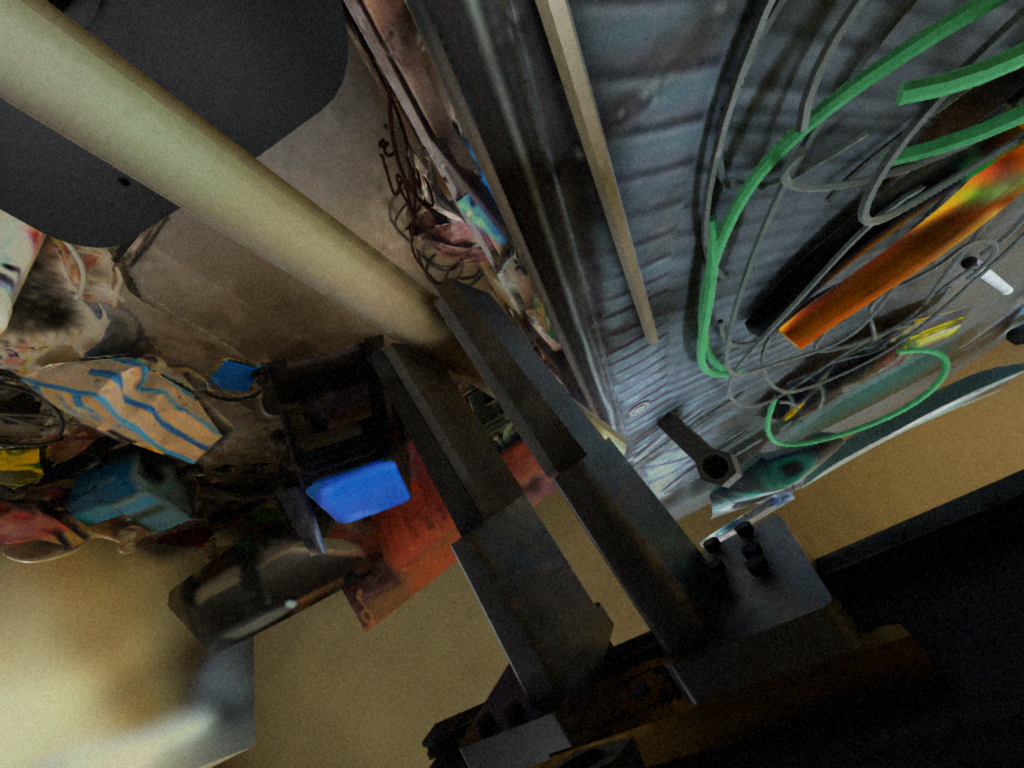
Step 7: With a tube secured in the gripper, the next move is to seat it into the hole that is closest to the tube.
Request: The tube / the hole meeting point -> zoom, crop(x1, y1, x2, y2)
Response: crop(500, 300, 740, 540)
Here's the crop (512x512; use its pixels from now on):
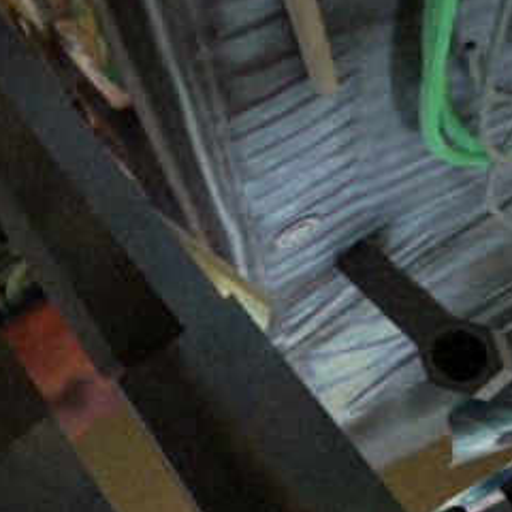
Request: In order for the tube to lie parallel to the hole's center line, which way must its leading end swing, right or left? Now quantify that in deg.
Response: Can't tell exactly from this view: somewhere between 19° left and 26° right. I'd look again from closer, or from another side.
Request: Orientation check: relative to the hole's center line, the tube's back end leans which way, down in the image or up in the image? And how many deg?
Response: Unclear from this view: somewhere between 50° up and 5° up. A closer look or another angle would help.
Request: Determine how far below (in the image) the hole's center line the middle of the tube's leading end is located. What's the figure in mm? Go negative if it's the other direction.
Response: 3
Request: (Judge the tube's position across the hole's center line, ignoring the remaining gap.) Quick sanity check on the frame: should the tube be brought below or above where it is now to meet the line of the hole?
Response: Above
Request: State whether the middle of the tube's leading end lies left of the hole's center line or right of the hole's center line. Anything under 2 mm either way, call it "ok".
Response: Left
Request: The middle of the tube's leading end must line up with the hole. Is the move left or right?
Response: Right
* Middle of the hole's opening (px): (458,355)
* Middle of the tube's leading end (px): (236,317)
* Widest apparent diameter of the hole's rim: 57 px
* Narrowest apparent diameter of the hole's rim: 50 px
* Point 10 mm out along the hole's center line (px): (451,352)
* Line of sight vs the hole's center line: 12°
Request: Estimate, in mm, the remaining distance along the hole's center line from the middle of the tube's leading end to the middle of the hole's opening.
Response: Can't tell exactly from nearly end-on: probably 115 to 146 mm. A look from the side would help.
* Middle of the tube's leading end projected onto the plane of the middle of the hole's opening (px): (412,367)
